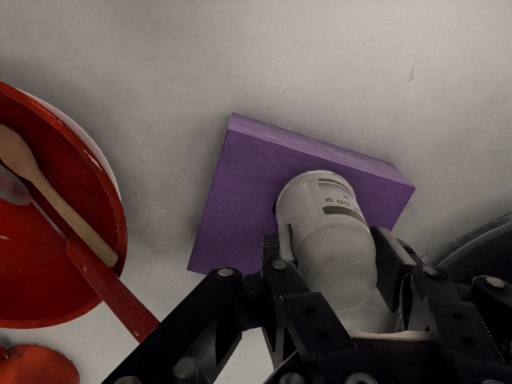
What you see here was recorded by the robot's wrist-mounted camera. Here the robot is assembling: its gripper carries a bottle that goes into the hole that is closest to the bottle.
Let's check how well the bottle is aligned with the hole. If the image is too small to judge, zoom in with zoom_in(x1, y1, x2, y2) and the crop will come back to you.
zoom_in(240, 110, 500, 370)
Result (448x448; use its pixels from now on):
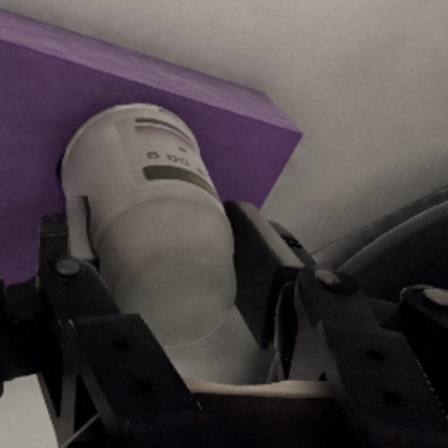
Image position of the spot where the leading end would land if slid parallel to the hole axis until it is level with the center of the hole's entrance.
(127, 163)
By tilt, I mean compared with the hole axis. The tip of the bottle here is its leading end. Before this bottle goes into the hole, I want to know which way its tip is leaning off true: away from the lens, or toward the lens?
Away from the lens
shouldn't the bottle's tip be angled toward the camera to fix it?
yes
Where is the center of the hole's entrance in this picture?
(123, 181)
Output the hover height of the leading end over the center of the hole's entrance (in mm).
4.4
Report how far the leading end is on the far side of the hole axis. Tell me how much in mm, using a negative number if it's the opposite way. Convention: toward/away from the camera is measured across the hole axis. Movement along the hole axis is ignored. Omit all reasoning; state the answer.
-6.3
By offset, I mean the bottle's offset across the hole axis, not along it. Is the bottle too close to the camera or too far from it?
Too close
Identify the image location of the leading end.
(129, 169)
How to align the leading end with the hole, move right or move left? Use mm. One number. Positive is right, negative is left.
-3.2
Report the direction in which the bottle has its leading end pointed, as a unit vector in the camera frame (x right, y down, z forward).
[0.02, -0.37, 0.93]
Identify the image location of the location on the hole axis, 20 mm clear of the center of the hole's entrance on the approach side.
(132, 213)
